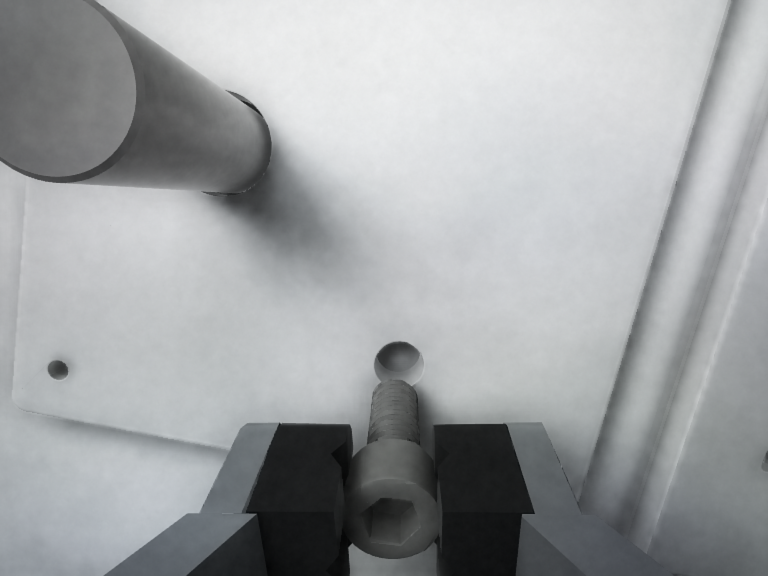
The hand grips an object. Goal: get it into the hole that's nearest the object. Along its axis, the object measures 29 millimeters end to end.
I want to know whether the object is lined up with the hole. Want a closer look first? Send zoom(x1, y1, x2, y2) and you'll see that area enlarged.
zoom(250, 280, 480, 510)
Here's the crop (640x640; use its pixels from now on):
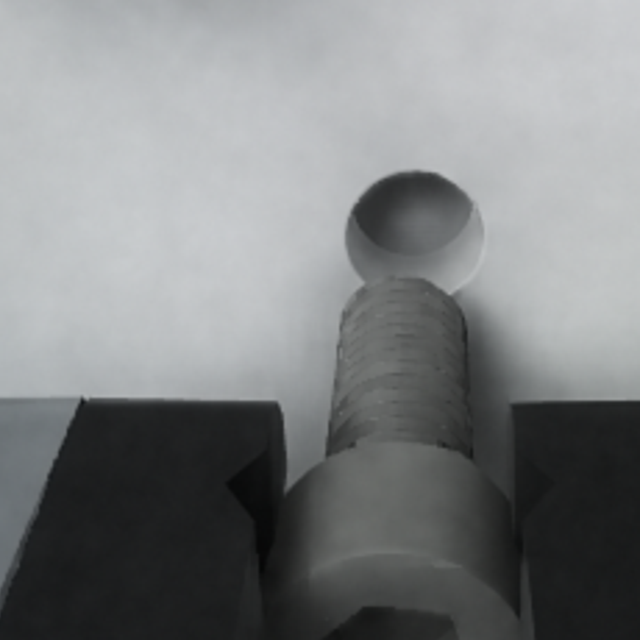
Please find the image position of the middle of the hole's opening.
x=415, y=238
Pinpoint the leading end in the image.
x=403, y=327
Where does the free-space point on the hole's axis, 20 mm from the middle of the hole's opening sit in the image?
x=424, y=370
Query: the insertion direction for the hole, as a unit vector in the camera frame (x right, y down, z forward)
[0.01, -0.18, 0.98]
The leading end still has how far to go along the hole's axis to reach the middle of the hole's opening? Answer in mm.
3 mm
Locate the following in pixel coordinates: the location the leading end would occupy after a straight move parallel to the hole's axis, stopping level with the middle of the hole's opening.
x=403, y=312
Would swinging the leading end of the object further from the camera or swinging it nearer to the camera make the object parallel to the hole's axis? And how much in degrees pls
further, 8.2°
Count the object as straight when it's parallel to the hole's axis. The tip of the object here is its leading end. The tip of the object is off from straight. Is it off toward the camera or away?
toward
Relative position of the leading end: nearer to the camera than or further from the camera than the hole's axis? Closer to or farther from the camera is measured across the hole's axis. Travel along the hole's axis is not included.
further
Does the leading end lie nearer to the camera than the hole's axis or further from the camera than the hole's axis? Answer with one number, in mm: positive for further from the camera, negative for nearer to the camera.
5
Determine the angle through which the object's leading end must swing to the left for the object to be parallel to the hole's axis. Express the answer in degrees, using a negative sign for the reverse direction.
2.3
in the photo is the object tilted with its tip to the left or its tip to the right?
right
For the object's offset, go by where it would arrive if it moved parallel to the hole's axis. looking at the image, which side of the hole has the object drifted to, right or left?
left
